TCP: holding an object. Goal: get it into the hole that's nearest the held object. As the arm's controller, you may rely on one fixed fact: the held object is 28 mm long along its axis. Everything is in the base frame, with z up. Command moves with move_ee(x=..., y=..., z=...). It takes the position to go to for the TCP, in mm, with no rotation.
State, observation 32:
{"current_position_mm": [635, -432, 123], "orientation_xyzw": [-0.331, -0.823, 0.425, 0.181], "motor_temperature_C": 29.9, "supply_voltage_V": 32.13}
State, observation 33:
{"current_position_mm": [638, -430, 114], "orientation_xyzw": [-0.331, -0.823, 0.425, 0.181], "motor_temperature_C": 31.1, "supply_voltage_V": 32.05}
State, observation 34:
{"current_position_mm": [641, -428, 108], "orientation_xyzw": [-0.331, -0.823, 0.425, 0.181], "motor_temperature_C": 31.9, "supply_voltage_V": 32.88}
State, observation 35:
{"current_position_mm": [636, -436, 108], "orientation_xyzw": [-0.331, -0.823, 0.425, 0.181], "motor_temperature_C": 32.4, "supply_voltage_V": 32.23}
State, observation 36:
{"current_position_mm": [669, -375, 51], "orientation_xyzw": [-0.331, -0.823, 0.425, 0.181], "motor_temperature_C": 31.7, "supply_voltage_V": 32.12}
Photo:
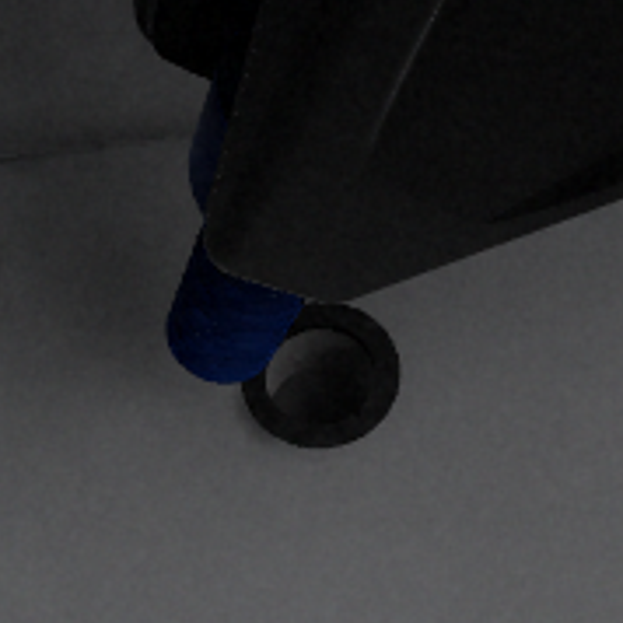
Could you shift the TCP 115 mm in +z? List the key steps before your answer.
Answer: Now at [669, -375, 51]
Move by [0, 0, 115]
x: 669 + 0 = 669
y: -375 + 0 = -375
z: 51 + 115 = 166
Final answer: move_ee(x=669, y=-375, z=166)

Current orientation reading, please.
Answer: [-0.331, -0.823, 0.425, 0.181]

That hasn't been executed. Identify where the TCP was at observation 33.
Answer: [638, -430, 114]
